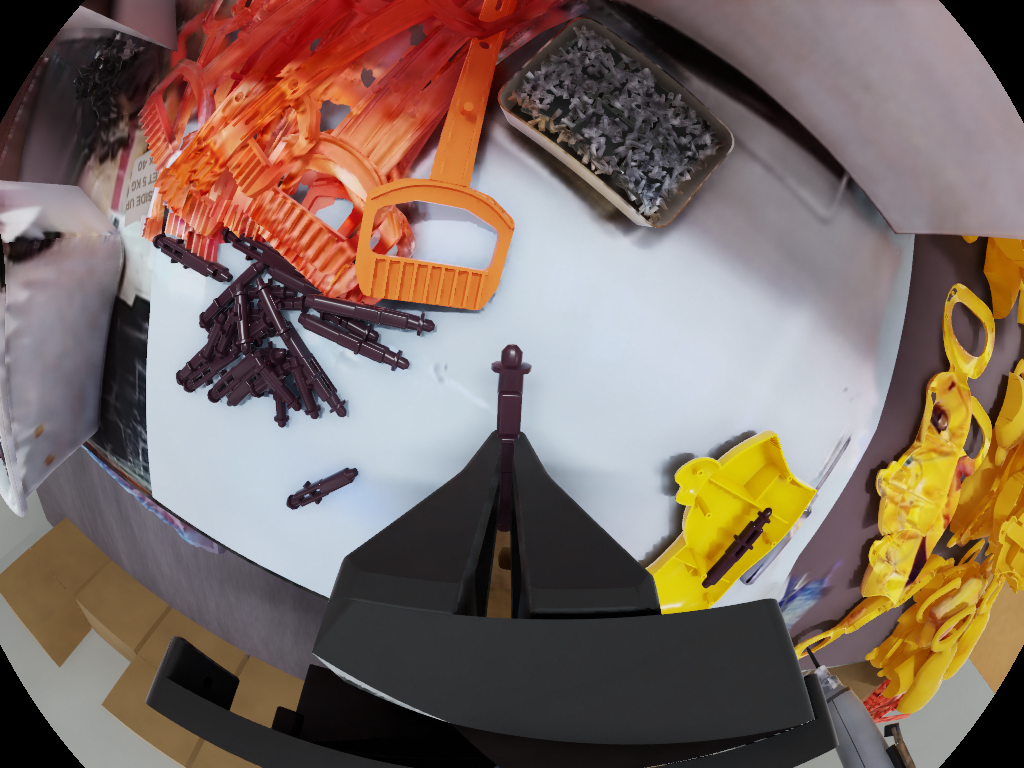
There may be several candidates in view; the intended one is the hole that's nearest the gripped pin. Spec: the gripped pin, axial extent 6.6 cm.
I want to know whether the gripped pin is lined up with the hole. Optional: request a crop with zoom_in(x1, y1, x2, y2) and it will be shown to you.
zoom_in(430, 450, 580, 600)
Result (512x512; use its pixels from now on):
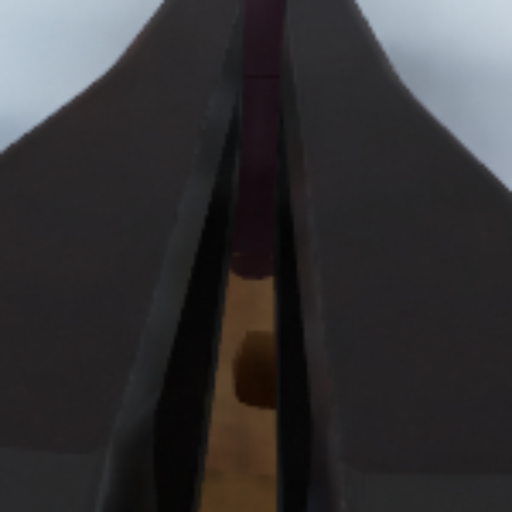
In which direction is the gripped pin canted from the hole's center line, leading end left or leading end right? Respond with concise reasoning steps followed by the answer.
Leading end at (254, 265)
30 mm back along its center line: (265, 18)
If it were straight, that would be at (296, 19)
The difference has a component of 30.9 px left
At about 10.7 px/mm, that's 30.9 / 10.7 = 2.9 mm
Its tail end leans asin(2.9 / 30) = 6° that way, so its leading end points right
Final answer: right
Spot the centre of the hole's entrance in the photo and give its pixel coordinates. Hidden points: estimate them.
(279, 370)
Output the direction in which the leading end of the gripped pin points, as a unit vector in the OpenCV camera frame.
[-0.04, 0.94, 0.33]
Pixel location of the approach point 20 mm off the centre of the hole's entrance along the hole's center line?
(306, 233)
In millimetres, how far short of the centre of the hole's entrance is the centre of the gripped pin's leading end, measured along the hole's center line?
14.9 mm
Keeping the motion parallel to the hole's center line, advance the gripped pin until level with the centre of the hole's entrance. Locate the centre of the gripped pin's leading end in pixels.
(236, 366)
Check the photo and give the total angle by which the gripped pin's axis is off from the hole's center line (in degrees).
6 degrees
